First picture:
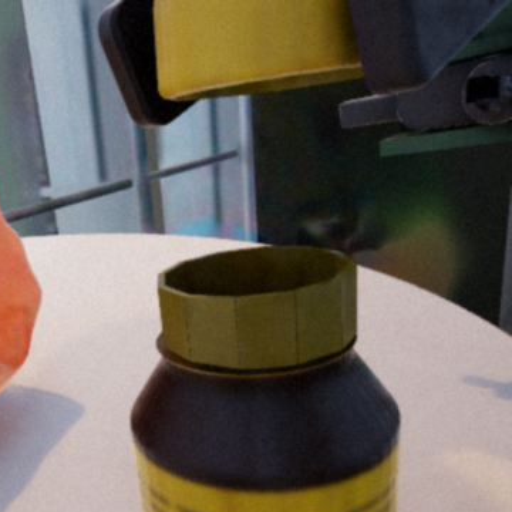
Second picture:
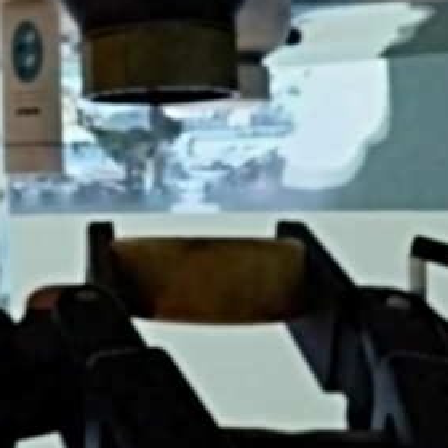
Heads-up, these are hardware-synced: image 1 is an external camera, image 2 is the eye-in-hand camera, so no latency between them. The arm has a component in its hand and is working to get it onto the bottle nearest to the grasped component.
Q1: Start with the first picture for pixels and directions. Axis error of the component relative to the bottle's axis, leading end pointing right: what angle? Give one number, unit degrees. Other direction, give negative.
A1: -1

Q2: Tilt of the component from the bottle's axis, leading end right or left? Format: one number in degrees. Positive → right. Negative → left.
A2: -1

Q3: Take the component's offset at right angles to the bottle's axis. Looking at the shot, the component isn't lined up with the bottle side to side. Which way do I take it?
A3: Left

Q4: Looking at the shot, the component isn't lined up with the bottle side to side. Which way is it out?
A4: Right
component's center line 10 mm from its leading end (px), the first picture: [287, 17]
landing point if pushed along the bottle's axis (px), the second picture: [196, 97]
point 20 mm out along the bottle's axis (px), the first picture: [244, 160]
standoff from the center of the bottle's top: 31.4 mm
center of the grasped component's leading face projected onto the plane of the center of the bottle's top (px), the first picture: [294, 270]
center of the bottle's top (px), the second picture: [159, 99]

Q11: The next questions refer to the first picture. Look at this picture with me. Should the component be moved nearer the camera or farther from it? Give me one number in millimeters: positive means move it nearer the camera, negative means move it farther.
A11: -3.3 mm

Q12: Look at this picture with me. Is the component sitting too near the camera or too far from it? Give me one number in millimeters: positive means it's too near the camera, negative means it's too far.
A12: +3.3 mm
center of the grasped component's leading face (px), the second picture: [202, 237]
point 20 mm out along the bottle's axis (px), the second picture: [162, 186]
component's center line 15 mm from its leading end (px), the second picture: [204, 306]
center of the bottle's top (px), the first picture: [250, 268]
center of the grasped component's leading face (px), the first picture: [289, 84]

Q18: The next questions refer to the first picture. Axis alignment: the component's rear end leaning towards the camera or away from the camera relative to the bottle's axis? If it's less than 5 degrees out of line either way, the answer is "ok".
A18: ok
